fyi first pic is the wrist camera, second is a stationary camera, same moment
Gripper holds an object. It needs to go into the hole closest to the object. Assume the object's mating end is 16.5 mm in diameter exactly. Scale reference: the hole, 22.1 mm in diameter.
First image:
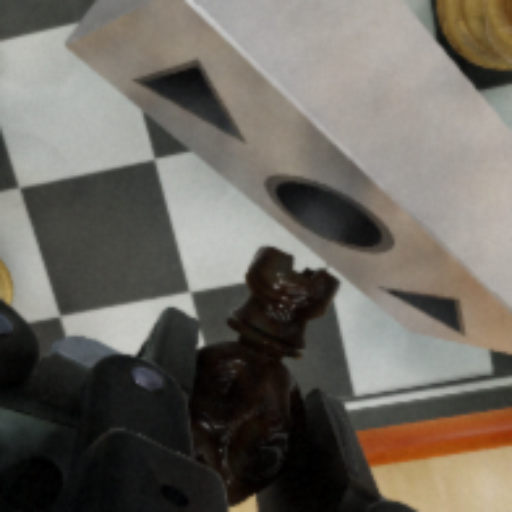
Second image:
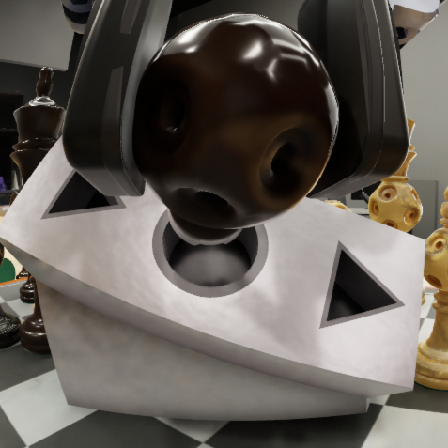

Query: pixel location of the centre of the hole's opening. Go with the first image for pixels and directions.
[327, 215]
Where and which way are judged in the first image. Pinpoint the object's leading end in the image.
[301, 261]
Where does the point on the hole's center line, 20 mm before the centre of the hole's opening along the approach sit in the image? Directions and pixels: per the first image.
[279, 309]
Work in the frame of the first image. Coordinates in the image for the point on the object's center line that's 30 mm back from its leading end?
[229, 419]
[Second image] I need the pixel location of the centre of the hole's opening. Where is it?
[210, 240]
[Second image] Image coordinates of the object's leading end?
[207, 209]
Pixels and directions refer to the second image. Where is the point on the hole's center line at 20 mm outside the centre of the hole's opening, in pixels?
[213, 188]
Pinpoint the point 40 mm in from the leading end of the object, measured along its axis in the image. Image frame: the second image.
[257, 68]
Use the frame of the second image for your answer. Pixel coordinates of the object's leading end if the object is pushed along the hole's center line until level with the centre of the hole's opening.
[206, 234]
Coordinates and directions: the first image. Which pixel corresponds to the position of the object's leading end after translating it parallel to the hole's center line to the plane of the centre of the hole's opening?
[326, 211]
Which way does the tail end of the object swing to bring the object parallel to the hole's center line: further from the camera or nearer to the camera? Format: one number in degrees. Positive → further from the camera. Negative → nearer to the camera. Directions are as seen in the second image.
10
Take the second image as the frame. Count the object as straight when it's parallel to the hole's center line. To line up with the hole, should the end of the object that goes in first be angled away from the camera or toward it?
toward
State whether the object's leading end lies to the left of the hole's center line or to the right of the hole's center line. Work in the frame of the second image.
left
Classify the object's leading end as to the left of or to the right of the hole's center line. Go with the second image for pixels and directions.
left
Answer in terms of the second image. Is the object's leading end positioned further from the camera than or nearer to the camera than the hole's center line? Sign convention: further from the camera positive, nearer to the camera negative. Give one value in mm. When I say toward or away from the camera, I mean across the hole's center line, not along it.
1
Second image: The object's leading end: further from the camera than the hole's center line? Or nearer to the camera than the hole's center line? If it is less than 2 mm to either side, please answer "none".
none
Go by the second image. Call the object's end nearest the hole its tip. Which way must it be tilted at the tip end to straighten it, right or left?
right
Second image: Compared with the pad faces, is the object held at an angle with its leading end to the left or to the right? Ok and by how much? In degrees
left, 4°
